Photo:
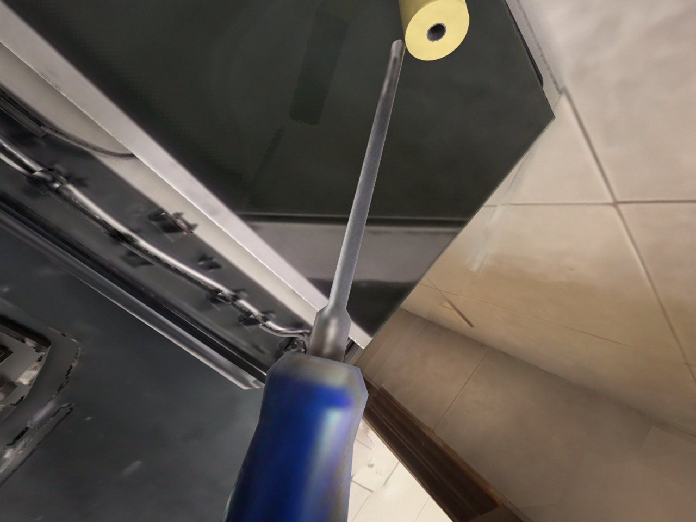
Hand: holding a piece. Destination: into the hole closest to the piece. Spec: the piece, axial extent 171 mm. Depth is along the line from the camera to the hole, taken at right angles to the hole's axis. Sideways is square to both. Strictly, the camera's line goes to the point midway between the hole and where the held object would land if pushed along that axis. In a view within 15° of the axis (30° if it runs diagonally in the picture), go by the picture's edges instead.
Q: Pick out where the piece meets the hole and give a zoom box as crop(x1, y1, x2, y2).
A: crop(340, 0, 520, 180)
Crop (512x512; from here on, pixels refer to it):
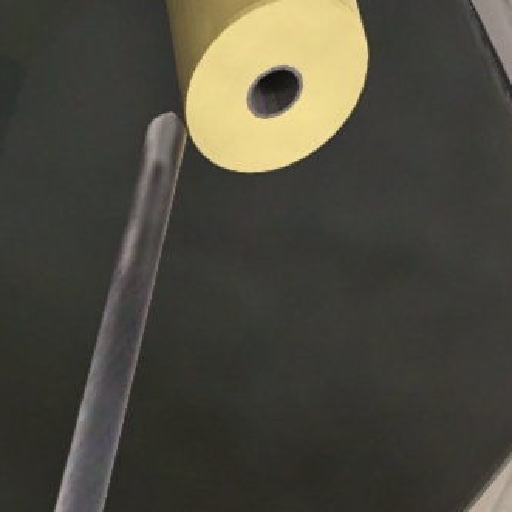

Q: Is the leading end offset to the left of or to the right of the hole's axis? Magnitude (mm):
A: left, 9.8 mm

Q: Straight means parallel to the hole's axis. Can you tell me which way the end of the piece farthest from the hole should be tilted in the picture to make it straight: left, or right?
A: Right

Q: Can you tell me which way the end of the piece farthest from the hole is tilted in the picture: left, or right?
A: Left

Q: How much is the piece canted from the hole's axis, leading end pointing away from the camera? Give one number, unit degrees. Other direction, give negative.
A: +6.1

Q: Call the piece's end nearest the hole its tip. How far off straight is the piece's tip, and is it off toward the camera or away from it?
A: 6.1°, away from the camera

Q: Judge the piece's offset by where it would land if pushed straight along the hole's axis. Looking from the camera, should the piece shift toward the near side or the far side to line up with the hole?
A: Far side
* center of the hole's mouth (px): x=274, y=92
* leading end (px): x=171, y=112
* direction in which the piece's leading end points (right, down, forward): [0.20, -0.92, 0.34]
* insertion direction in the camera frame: [-0.06, -0.94, 0.34]
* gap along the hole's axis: 5.2 mm
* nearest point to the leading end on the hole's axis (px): x=282, y=130
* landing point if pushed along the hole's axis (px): x=165, y=74
